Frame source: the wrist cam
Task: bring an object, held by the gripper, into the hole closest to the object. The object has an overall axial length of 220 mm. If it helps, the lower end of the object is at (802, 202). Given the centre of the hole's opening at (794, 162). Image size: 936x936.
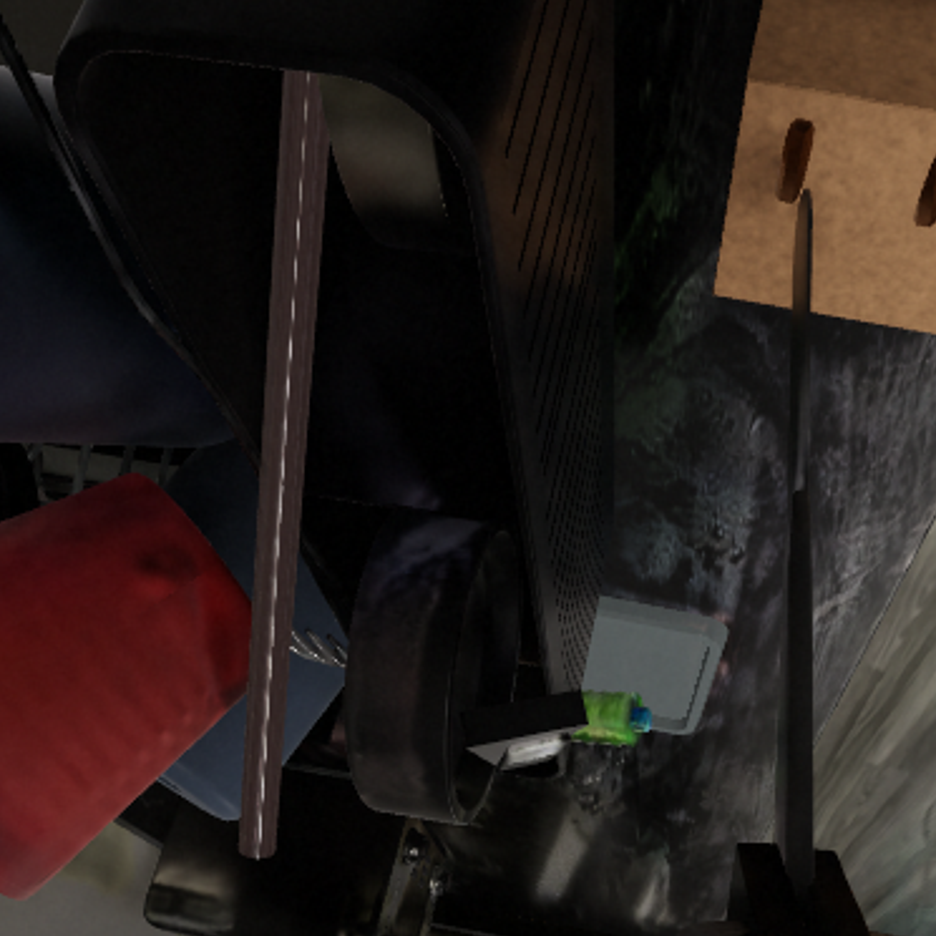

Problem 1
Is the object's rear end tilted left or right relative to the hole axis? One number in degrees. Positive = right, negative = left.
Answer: 6
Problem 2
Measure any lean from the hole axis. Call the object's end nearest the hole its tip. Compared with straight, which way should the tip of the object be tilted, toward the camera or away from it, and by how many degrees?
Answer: Toward the camera, 10°
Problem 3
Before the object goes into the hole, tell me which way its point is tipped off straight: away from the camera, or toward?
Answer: Away
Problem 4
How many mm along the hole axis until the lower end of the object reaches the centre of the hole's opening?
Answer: 11.0 mm
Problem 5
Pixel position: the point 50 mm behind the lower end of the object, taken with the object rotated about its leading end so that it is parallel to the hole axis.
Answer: (773, 363)
